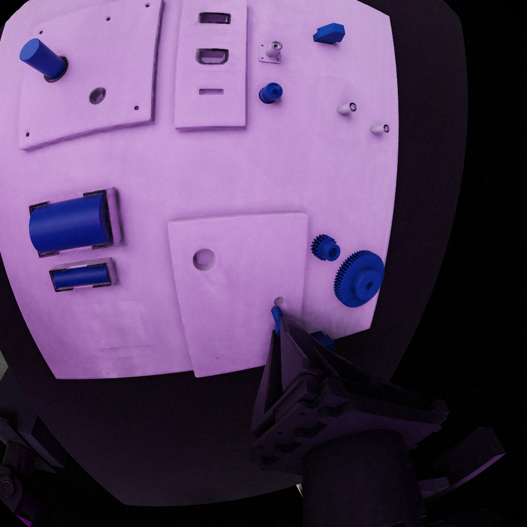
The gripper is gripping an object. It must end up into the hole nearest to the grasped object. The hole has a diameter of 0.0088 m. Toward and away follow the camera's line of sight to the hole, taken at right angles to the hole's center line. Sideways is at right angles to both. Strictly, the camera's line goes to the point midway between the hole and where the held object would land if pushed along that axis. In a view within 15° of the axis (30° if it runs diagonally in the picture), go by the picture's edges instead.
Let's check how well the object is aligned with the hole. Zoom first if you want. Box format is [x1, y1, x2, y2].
[240, 260, 340, 360]
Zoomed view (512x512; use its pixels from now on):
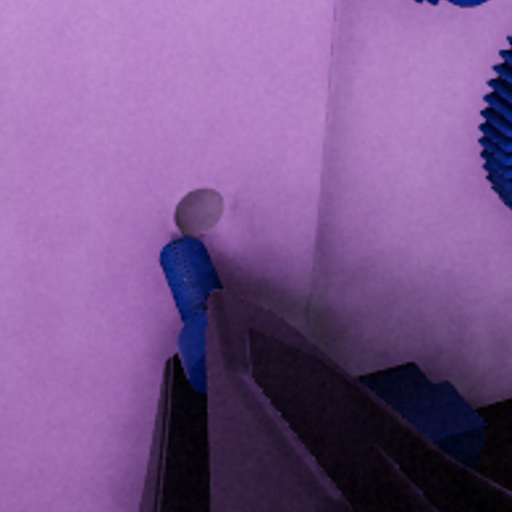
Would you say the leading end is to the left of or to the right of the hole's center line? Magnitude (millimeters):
Left, 6.4 mm
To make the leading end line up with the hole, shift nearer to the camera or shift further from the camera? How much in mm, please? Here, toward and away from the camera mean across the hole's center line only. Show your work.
Leading end at (182, 254), hole at (200, 211)
Gap along the axis ≈ 3.4 mm
Pushed straight in, it lands at (175, 243)
Its miss has a component of 12.5 px further from the camera
Scale that way ≈ 4.66 px/mm
Offset = 12.5 / 4.66 = 2.7 mm
Final answer: Nearer, 2.7 mm
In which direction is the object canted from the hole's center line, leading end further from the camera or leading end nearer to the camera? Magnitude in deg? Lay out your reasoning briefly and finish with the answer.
If it were straight, the object would be seen about 39° from end-on
It's seen about 42° from end-on
Its tail end leans 42 - 39 = 3° further from the camera, so its leading end points nearer to the camera
Final answer: Nearer, 3°
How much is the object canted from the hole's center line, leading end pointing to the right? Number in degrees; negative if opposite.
8
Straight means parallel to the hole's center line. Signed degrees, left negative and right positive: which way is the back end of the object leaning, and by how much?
-8°
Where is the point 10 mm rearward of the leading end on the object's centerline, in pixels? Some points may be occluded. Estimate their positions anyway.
(198, 292)
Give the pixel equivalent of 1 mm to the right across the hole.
5.9
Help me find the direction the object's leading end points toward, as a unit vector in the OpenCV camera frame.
[-0.21, -0.47, 0.85]
